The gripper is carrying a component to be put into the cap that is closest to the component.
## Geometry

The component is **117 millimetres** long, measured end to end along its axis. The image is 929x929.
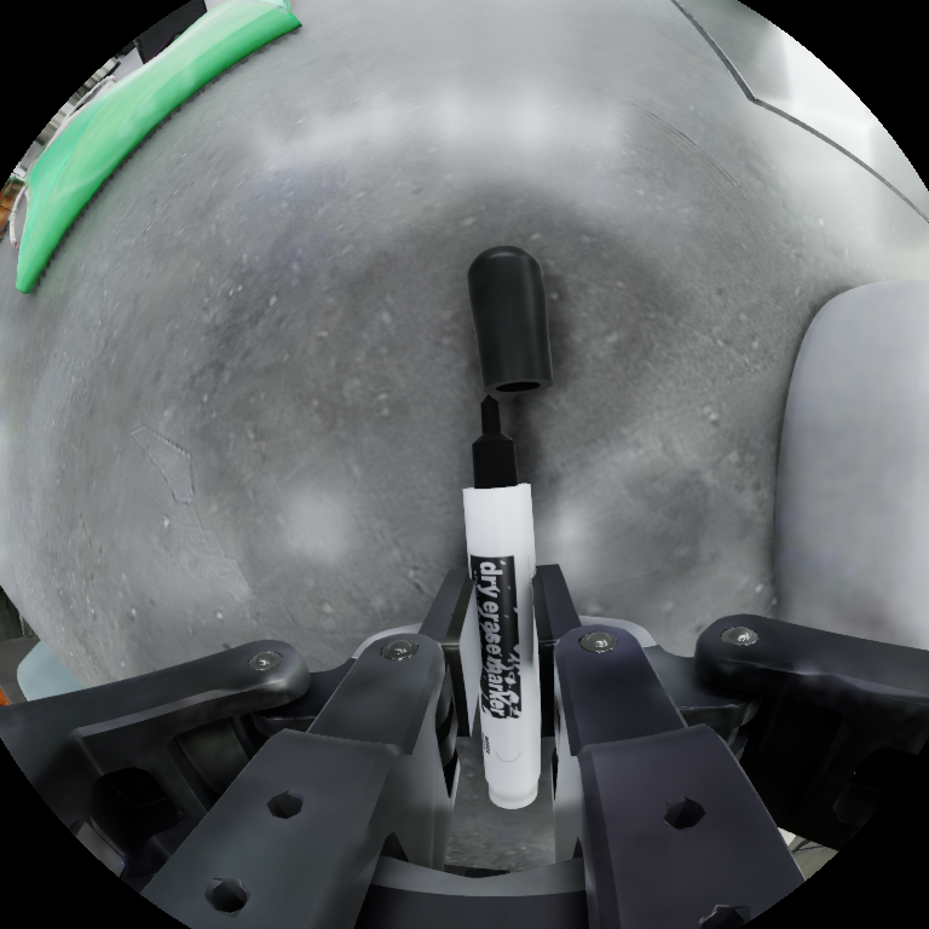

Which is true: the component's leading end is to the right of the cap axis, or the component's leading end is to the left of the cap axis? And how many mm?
left, 6.9 mm
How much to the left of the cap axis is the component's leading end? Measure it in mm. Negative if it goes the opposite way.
6.9
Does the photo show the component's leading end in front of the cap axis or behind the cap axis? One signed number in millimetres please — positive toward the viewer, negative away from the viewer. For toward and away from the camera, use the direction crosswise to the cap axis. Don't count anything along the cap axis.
1.8
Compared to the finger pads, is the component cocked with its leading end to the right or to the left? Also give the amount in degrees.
0°
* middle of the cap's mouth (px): (518, 387)
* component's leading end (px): (488, 394)
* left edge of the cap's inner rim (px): (495, 389)
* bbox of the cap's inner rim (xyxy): [495, 381, 540, 391]
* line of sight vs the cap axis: 78°
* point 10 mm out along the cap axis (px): (522, 429)
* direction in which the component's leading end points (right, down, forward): [-0.08, -1.00, 0.01]
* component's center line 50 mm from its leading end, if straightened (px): (505, 608)
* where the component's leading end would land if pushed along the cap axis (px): (488, 388)
